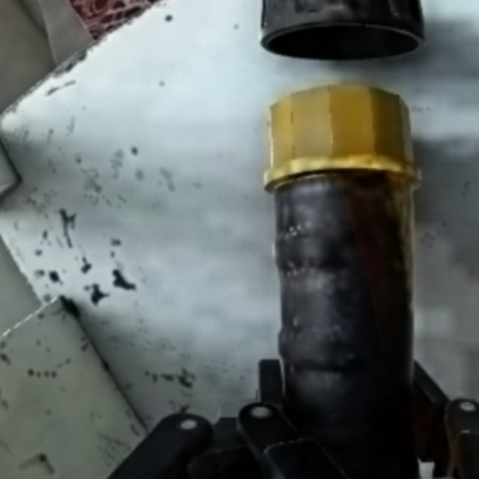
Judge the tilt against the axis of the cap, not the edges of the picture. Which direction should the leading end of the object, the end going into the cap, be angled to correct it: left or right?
right
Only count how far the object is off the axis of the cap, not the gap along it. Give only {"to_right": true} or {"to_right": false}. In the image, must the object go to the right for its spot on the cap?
{"to_right": true}
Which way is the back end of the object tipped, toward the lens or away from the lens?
Toward the lens
